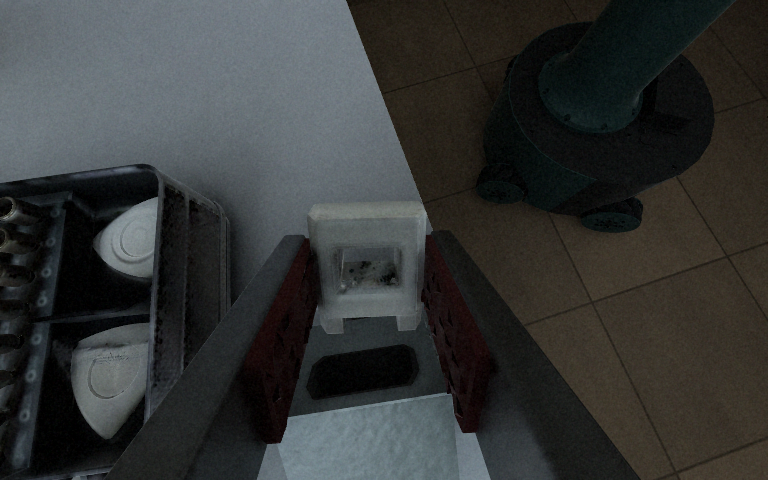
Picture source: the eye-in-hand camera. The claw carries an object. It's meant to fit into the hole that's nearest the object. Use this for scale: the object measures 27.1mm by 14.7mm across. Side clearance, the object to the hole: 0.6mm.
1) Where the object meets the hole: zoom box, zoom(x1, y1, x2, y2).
zoom(240, 130, 550, 440)
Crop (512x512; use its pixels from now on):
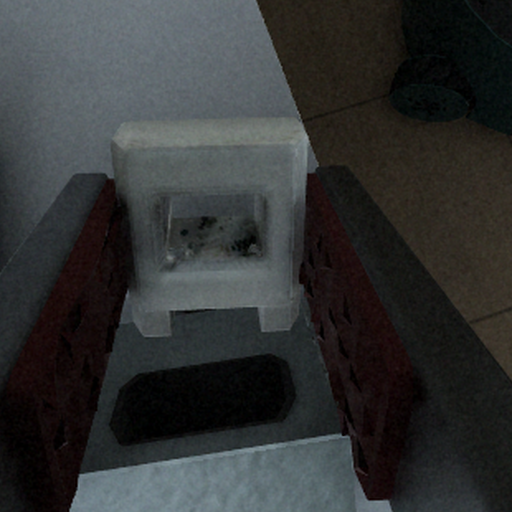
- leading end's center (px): [217, 317]
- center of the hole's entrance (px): [203, 395]
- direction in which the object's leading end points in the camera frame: [0.02, 0.92, 0.39]
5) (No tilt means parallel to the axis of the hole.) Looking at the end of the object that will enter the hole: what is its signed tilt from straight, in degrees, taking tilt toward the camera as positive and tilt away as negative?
-9°
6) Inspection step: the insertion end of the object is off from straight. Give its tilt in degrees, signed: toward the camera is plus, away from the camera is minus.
-9°
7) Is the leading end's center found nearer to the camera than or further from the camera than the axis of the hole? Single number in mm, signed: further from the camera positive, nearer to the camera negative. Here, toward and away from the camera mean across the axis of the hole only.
+1.2
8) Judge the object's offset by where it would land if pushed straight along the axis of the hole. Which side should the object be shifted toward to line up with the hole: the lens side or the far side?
the lens side
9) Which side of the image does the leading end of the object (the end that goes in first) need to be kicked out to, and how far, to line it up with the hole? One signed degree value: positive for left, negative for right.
-6°
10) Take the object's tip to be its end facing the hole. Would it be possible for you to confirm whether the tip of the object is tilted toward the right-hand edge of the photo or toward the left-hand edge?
It is tilted toward the left-hand edge.
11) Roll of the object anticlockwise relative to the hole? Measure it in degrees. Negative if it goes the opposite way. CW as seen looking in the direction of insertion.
-1
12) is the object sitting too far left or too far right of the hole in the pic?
too far right
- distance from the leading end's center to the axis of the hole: 4.7 mm
